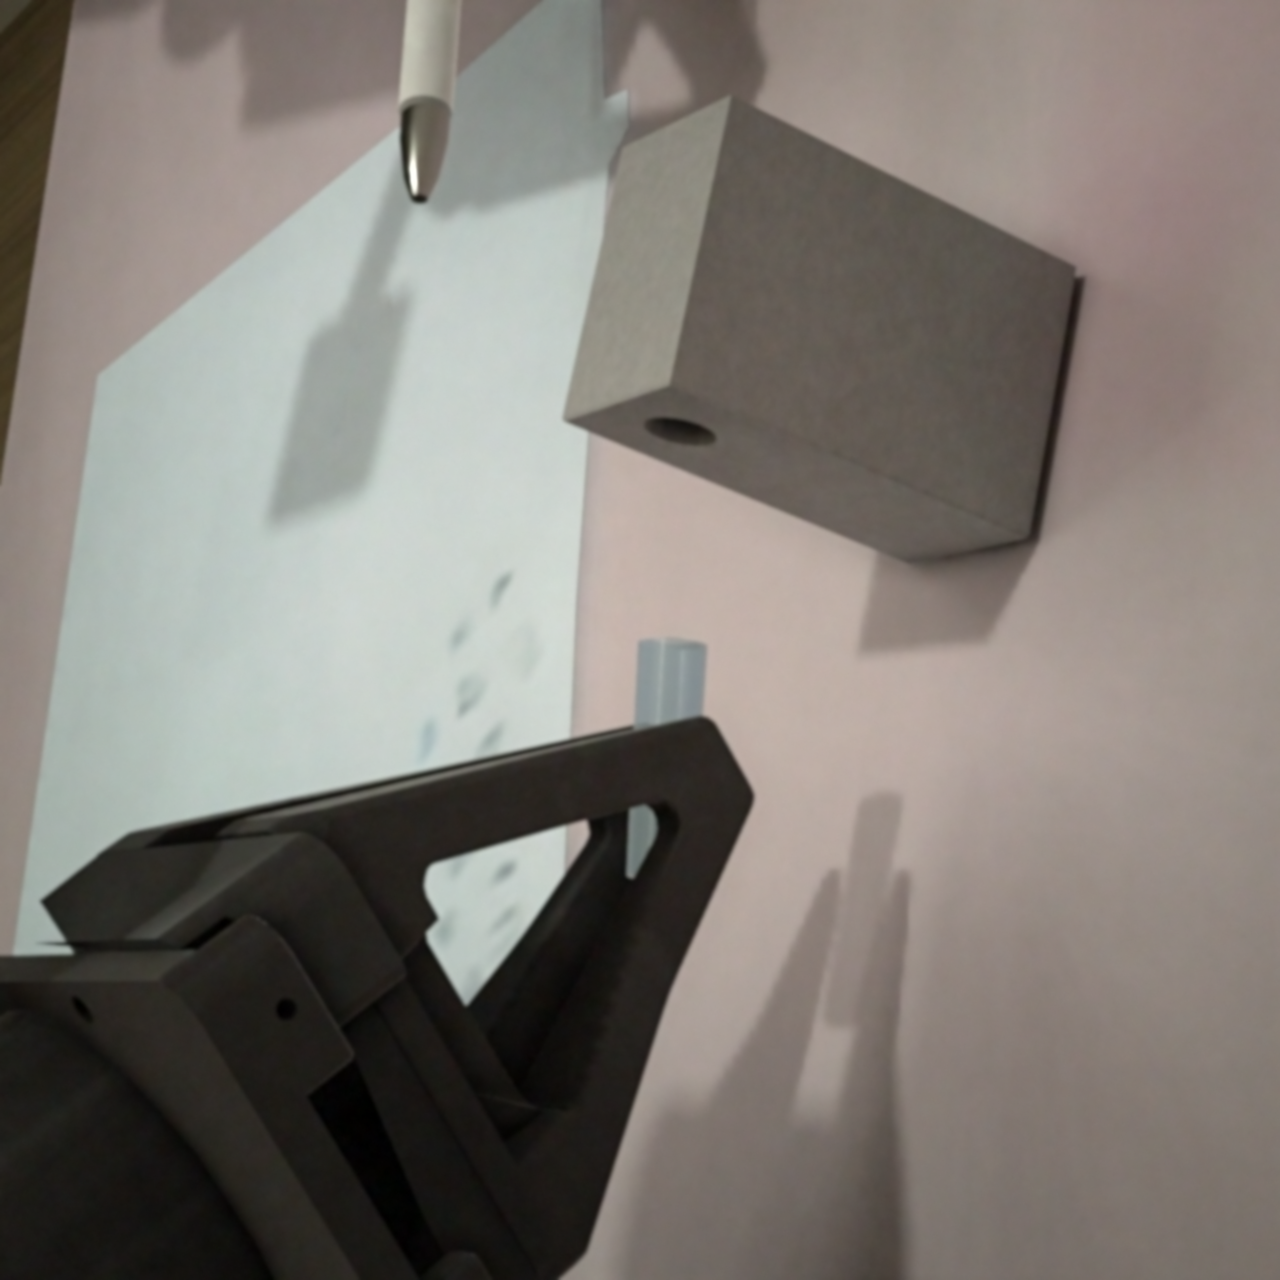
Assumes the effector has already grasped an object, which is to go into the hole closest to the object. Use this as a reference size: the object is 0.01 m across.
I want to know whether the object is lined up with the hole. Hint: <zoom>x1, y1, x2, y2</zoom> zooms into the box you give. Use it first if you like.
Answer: <zoom>510, 330, 990, 810</zoom>
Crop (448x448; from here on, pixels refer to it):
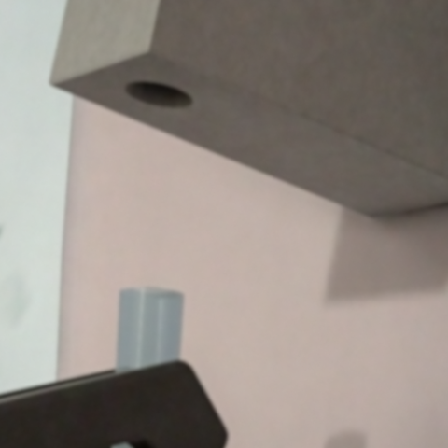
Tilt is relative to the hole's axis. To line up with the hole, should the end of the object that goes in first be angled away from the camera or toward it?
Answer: away
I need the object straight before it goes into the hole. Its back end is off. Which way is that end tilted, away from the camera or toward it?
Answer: Away from the camera.
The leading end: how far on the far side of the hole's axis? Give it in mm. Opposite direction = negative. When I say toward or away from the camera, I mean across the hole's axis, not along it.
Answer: +9
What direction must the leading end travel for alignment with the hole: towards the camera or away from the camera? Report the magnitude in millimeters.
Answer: Towards, 9 mm
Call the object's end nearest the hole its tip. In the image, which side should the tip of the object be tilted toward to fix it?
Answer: Right
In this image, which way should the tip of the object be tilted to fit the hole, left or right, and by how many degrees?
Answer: Right, 9 degrees
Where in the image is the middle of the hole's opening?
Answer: (158, 94)
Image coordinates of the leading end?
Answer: (152, 289)
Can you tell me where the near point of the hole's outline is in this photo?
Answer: (160, 83)
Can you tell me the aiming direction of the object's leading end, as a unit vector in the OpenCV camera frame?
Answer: [0.06, -0.99, 0.16]
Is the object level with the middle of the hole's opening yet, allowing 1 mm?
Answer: No
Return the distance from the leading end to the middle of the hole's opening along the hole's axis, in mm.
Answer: 28 mm
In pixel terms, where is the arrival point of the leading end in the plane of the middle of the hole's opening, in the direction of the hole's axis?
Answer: (187, 120)
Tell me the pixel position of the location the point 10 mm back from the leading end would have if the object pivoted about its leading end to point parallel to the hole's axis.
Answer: (139, 352)
